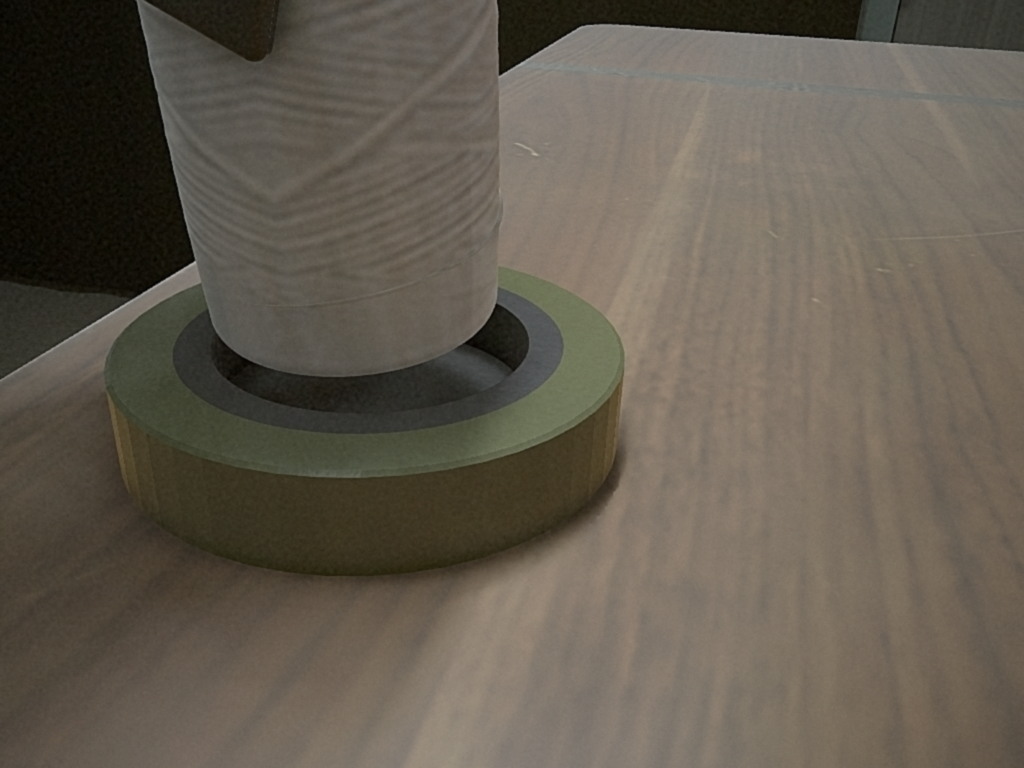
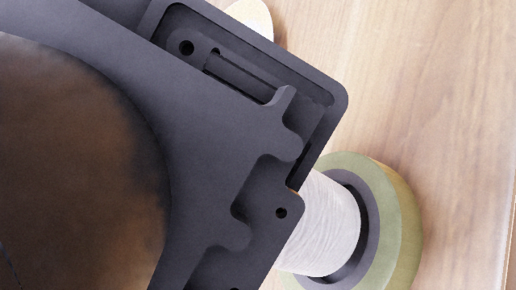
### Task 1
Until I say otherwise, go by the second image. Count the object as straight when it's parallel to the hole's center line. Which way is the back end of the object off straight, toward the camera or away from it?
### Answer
Toward the camera, by 2°.

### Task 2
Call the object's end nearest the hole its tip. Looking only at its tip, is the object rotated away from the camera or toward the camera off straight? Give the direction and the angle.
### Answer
Away from the camera, 2°

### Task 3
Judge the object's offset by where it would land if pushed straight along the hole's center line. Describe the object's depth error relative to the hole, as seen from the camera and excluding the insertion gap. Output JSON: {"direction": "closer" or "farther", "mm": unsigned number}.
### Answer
{"direction": "closer", "mm": 3}

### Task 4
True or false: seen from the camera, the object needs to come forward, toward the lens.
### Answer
False

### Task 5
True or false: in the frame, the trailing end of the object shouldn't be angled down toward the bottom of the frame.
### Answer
False

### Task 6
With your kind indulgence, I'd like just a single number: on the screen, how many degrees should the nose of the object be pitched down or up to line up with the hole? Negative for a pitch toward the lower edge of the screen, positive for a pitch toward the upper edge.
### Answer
+5°

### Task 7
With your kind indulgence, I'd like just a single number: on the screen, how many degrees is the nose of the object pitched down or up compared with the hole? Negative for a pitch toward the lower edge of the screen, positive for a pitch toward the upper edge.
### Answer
-5°
